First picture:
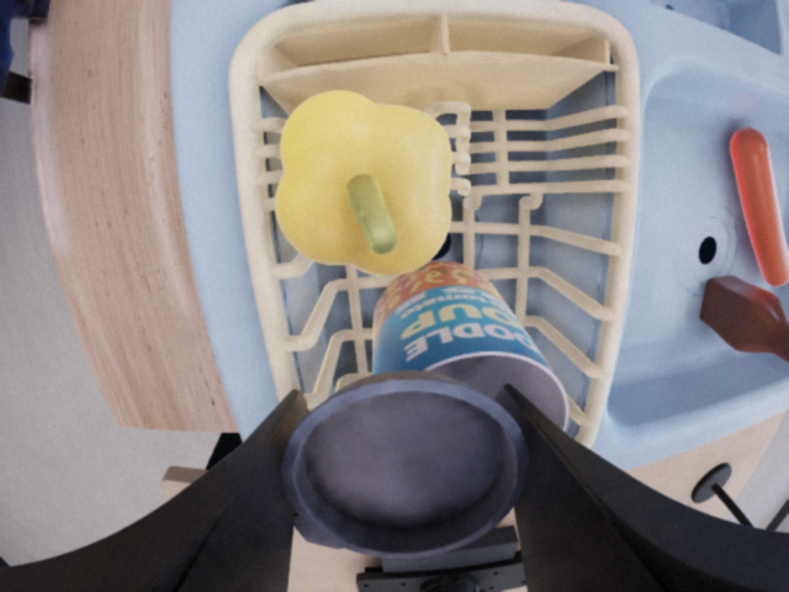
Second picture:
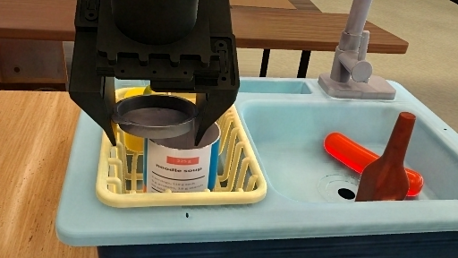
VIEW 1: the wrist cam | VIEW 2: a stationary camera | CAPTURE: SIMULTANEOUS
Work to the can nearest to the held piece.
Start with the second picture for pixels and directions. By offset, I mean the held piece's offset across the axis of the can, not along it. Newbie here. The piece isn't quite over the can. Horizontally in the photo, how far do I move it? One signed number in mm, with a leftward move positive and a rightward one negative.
-21 mm
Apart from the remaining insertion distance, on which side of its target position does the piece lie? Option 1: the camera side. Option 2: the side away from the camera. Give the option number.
1
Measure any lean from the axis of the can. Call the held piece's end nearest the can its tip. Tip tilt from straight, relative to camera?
6° toward the camera.
